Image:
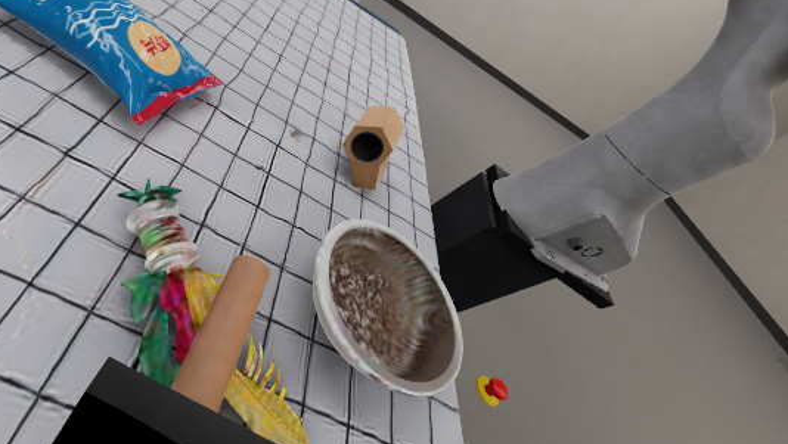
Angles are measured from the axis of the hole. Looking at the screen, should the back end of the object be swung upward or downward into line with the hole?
upward
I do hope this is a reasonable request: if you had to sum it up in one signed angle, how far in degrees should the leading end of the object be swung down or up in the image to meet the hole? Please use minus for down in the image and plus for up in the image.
-8°
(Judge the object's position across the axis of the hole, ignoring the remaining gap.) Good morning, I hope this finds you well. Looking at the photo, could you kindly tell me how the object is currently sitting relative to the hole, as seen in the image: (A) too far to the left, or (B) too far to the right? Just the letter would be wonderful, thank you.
A
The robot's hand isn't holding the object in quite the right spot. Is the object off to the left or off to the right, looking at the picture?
It's off to the left.
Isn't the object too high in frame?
Yes
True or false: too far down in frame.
False
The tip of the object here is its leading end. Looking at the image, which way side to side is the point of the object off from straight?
Left
